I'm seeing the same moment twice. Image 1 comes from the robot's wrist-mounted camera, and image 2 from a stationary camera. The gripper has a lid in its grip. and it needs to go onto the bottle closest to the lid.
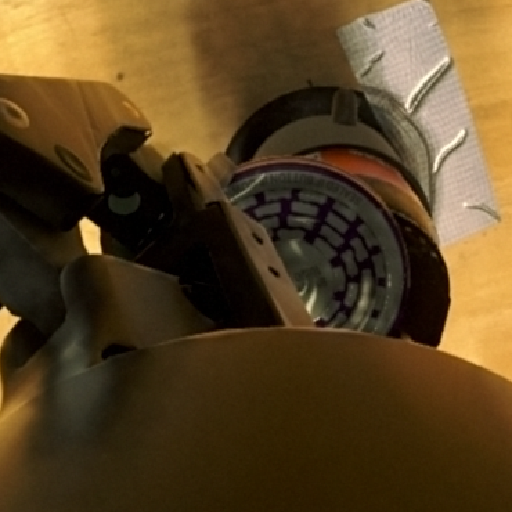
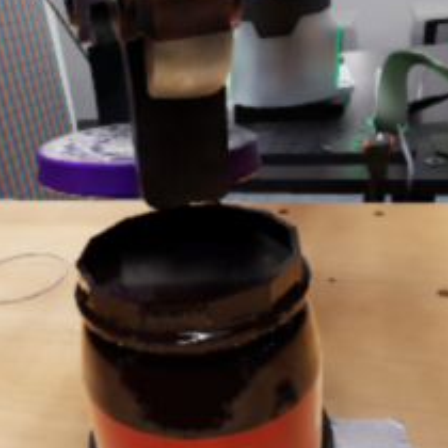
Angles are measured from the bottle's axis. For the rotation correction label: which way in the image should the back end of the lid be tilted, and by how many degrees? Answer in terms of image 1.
Left, 1.8°
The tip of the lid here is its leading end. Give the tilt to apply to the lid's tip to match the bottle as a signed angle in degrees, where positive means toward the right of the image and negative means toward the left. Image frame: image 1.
+1.8°
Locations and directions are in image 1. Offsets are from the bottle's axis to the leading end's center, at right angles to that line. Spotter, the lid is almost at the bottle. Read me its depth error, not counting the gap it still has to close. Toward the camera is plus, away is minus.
+22.4 mm
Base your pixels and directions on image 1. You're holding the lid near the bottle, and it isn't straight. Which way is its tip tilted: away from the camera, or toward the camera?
away
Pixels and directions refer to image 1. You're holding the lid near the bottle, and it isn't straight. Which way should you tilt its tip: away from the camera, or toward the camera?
toward
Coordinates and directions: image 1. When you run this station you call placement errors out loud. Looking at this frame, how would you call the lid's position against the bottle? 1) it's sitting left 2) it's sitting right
1
